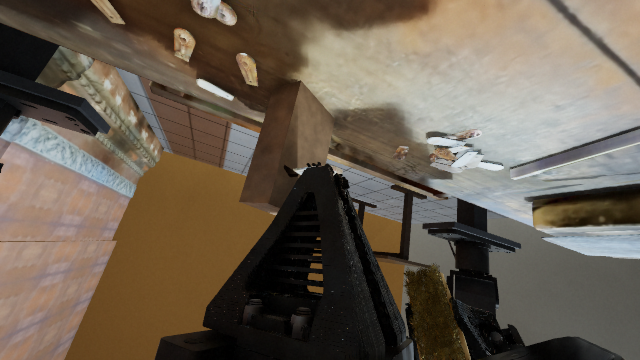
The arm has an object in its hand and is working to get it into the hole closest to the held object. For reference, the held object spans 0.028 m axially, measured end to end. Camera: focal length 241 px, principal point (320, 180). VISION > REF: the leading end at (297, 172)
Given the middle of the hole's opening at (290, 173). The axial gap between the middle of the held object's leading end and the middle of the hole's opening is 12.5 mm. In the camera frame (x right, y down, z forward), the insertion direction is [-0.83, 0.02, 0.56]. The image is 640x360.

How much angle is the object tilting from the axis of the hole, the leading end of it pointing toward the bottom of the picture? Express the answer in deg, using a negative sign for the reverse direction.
0
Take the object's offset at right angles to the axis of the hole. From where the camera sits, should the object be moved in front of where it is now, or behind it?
behind
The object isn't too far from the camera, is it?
No, it isn't.
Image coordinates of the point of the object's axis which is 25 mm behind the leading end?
(335, 170)
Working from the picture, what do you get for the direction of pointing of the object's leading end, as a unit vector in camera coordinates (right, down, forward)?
[-0.83, 0.02, 0.56]
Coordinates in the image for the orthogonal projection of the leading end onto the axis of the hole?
(306, 172)
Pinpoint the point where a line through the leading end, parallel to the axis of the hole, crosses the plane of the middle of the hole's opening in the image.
(281, 173)
